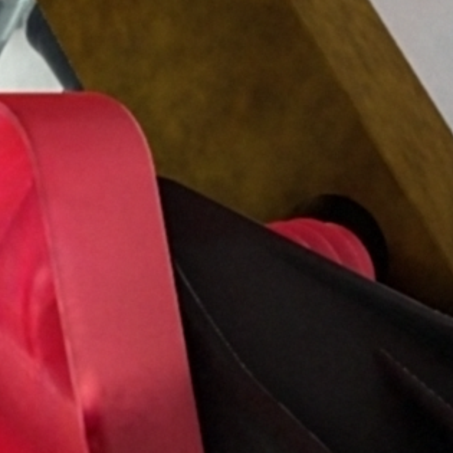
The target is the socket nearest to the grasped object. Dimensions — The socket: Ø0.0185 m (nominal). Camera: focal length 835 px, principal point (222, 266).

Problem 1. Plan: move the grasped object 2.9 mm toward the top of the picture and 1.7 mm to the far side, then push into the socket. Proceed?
No. Tilt the grasped object's rear end 4° toward the bottom of the picture and 10° to the near side, pivoting on its leading end. Then make that move, and push it straight in.
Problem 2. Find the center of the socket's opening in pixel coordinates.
(330, 256)
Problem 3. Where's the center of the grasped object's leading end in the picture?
(335, 275)
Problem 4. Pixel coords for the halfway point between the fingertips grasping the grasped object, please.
(93, 228)
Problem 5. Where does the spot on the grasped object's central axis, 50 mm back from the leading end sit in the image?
(28, 350)
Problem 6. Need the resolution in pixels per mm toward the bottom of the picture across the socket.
6.8
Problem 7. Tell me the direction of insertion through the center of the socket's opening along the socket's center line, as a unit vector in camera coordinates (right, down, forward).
[0.58, -0.17, 0.80]
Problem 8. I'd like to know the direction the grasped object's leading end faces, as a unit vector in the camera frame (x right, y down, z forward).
[0.72, -0.15, 0.68]
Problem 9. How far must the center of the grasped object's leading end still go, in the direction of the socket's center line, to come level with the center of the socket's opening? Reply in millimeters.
3.3 mm
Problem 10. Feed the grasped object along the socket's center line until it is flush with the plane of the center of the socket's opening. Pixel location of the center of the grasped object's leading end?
(346, 271)
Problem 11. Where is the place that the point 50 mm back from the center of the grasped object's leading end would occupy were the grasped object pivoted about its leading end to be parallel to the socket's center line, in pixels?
(88, 368)
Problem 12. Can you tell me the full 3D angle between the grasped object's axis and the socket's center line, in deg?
11°
